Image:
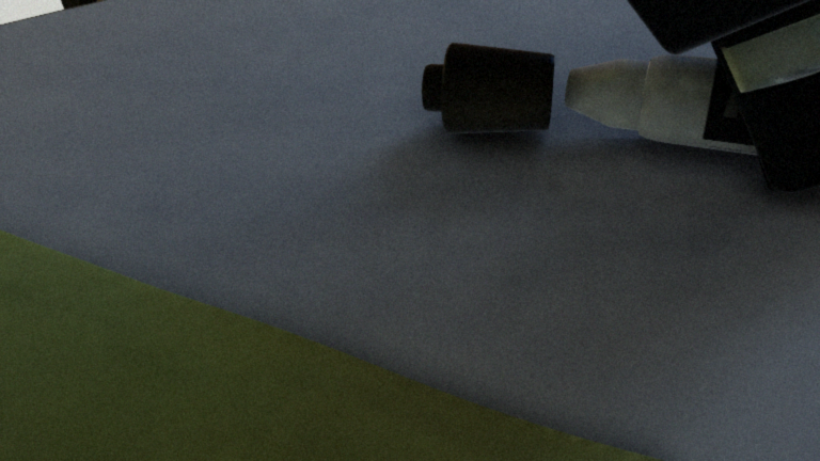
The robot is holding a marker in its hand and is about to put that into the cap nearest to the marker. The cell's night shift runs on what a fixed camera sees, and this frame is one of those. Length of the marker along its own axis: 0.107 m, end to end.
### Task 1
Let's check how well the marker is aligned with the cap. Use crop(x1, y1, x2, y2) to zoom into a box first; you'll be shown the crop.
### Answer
crop(500, 0, 740, 240)
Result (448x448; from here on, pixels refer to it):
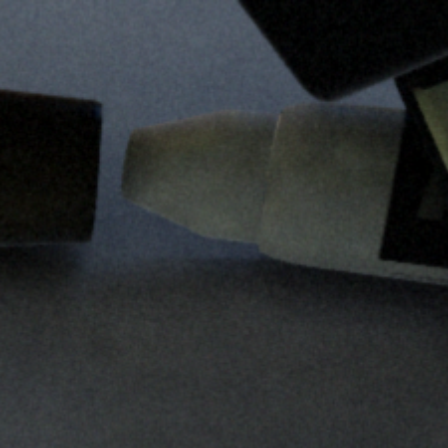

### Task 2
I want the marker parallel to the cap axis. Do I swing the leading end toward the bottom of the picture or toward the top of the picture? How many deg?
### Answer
down, 4°

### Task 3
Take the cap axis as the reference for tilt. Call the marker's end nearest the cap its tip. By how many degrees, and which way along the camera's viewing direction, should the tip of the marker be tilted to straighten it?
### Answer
9° toward the camera

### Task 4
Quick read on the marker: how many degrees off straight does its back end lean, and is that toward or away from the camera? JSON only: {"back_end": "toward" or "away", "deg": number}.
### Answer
{"back_end": "toward", "deg": 9}

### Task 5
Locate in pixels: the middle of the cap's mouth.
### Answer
[96, 172]

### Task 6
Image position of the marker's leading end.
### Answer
[129, 164]

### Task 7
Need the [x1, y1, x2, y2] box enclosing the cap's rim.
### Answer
[91, 108, 101, 236]

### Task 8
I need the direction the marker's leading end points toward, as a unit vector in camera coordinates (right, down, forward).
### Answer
[-0.93, -0.17, 0.32]

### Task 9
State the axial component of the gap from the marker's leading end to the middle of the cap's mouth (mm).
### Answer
3.6 mm

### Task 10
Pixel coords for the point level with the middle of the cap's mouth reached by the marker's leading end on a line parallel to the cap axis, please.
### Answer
[97, 163]

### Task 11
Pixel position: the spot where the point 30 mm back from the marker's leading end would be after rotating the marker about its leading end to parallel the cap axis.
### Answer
[402, 174]

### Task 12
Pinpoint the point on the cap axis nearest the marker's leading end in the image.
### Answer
[128, 174]

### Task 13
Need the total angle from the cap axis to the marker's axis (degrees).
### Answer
10°
